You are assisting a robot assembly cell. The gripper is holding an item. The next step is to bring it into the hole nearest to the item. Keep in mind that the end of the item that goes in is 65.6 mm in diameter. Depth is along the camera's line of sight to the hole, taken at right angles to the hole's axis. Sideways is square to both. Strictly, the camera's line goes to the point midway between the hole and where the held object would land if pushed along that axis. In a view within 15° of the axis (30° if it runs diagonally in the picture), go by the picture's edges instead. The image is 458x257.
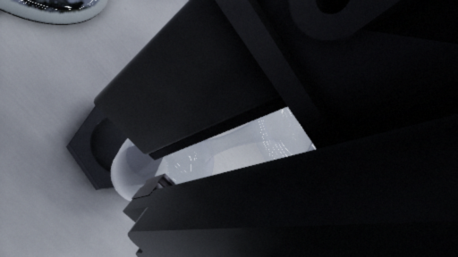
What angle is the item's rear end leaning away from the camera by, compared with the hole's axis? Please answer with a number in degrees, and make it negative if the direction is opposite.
0
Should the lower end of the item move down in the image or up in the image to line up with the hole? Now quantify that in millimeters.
up, 34.7 mm
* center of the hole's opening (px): [125, 143]
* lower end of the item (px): [141, 172]
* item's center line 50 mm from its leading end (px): [163, 164]
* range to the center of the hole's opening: 28.4 cm
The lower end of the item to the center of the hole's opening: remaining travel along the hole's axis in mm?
Can't tell exactly from this far: probably 0 to 24 mm. A closer look would help.
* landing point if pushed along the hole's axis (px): [140, 172]
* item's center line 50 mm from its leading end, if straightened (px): [162, 164]
